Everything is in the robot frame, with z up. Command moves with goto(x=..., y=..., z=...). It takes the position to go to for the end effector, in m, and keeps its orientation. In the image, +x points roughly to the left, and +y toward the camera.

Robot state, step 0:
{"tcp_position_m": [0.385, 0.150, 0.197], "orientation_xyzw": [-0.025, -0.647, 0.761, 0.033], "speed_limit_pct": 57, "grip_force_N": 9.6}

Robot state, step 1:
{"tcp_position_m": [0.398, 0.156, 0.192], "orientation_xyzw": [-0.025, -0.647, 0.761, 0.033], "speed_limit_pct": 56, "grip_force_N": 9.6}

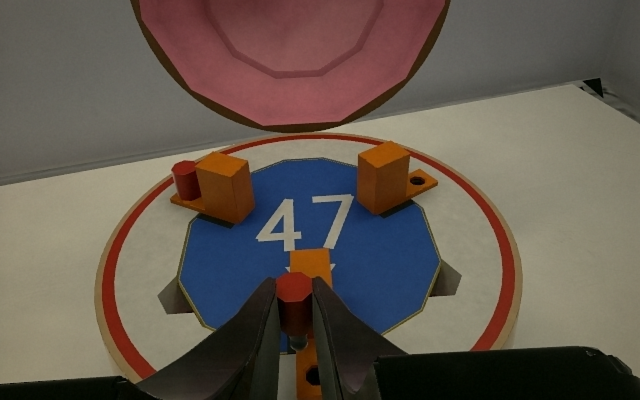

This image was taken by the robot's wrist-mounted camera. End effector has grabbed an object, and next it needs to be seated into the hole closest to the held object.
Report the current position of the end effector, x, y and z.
[0.398, 0.156, 0.192]

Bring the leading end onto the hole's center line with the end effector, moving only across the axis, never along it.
goto(x=0.393, y=0.162, z=0.192)

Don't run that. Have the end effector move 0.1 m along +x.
goto(x=0.498, y=0.156, z=0.192)
